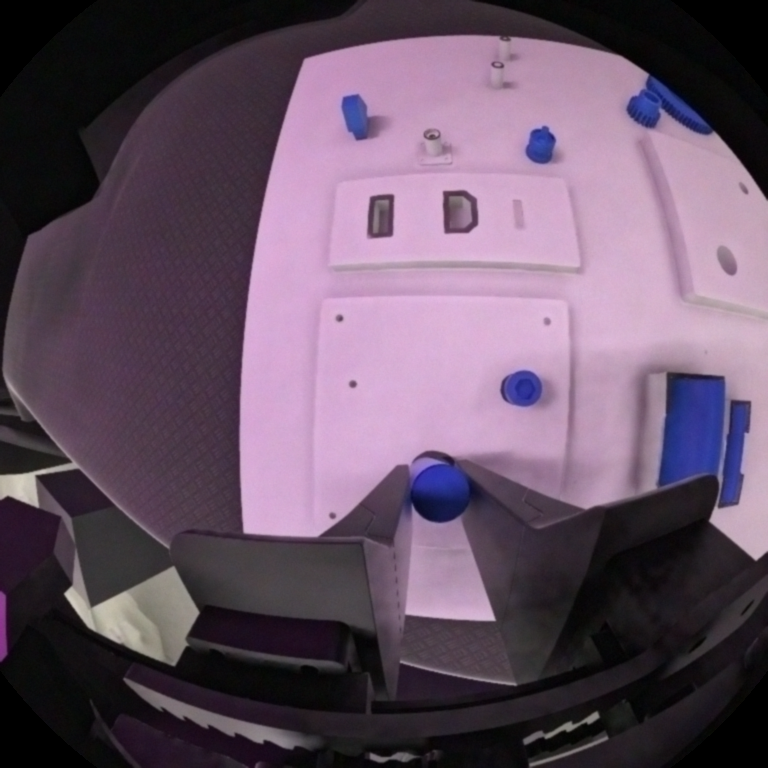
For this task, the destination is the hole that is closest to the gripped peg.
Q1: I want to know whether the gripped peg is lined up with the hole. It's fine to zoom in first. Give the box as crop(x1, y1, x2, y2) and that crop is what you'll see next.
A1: crop(360, 420, 480, 540)
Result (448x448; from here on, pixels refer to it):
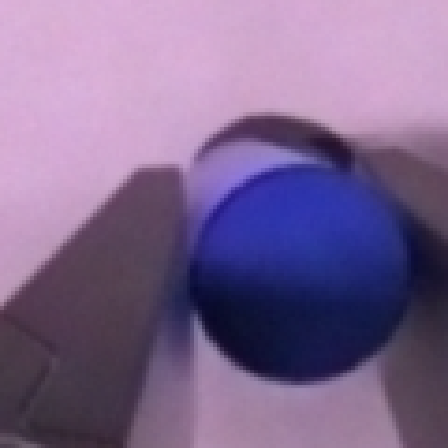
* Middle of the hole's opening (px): [276, 211]
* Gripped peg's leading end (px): [246, 212]
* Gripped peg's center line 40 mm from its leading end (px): [286, 259]
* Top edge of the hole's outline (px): [278, 136]
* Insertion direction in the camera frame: [0.22, 0.03, 0.98]
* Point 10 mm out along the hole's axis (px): [269, 234]
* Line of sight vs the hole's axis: 15 degrees
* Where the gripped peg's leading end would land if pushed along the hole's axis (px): [248, 206]
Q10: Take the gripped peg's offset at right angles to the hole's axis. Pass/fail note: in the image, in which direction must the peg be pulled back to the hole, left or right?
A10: Right
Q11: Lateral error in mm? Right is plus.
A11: -3.1 mm
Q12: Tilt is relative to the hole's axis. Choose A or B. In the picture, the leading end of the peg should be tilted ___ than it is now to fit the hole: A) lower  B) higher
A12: B
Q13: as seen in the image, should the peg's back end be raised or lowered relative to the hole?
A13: it should be lowered.
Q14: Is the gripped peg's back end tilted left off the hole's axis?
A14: No
